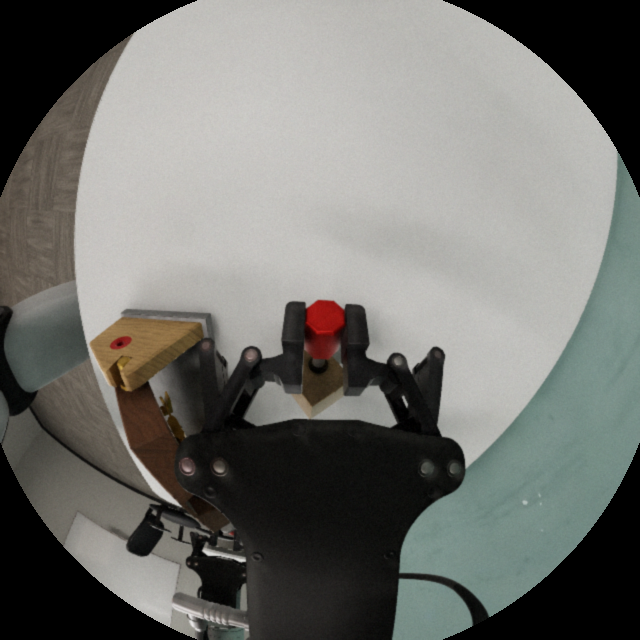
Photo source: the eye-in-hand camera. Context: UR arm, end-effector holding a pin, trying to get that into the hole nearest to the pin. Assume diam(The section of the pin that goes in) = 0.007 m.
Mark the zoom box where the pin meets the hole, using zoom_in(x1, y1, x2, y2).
zoom_in(260, 310, 360, 410)
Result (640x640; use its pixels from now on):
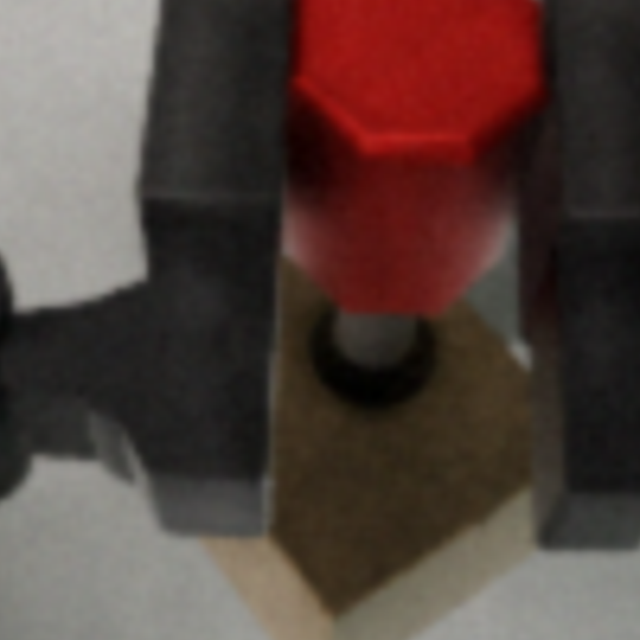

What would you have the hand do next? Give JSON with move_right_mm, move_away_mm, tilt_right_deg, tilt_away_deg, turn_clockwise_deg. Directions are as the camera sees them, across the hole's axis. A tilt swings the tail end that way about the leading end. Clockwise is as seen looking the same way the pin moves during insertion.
{"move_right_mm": 0.2, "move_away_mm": -0.1, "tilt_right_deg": 0, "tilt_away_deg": 9, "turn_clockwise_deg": 0}
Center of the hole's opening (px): (373, 349)
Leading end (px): (373, 337)
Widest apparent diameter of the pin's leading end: 74 px
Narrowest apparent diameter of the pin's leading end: 69 px
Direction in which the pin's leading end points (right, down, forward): [-0.06, 0.49, 0.87]
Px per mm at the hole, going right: 10.8
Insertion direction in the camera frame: [-0.08, 0.62, 0.78]
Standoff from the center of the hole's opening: 2.2 mm
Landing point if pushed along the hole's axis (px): (371, 348)
